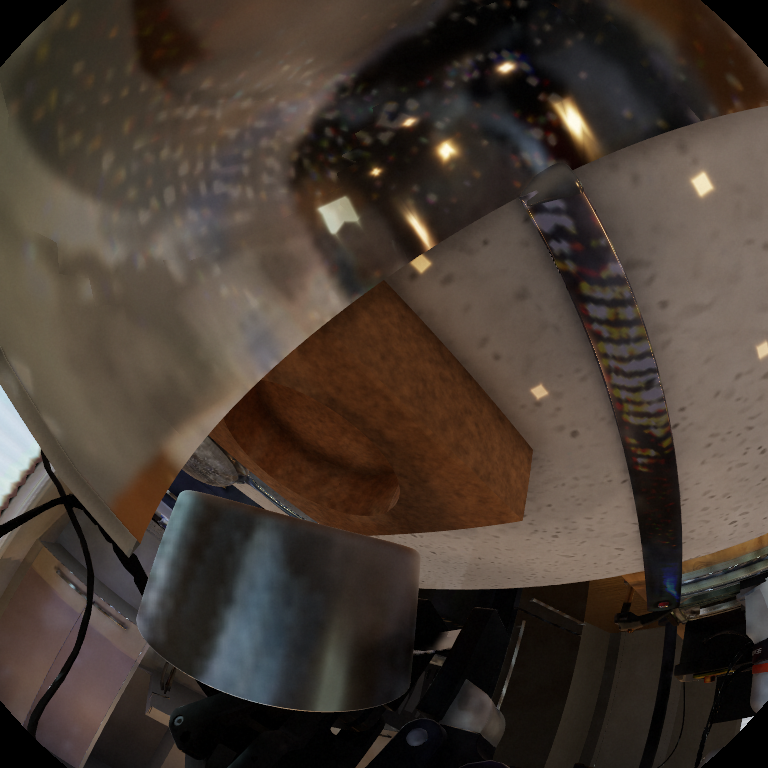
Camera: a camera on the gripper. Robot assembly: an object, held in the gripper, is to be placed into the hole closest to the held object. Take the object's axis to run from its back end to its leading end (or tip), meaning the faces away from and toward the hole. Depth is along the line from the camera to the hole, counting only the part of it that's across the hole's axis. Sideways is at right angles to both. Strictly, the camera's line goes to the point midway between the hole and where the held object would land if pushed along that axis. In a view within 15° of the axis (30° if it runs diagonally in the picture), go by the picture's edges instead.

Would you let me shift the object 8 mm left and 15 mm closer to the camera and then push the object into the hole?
Not yet. That move goes the wrong way. Swing the object's back end 16° left and 9° closer to the camera, pivoting on its leading end. Move the object 8 mm left and 15 mm farther from the camera. Then push it straight in.
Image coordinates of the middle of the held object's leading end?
(299, 528)
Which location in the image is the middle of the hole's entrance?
(303, 459)
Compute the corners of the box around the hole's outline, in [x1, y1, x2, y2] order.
[220, 379, 399, 515]
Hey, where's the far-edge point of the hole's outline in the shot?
(288, 488)
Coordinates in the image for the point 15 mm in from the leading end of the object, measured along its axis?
(283, 596)
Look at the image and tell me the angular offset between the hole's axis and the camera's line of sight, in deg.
66
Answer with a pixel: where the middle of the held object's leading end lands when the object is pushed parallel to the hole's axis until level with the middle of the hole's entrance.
(342, 452)
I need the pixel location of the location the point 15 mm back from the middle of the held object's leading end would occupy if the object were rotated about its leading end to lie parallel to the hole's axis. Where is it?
(264, 589)
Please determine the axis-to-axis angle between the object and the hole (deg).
19
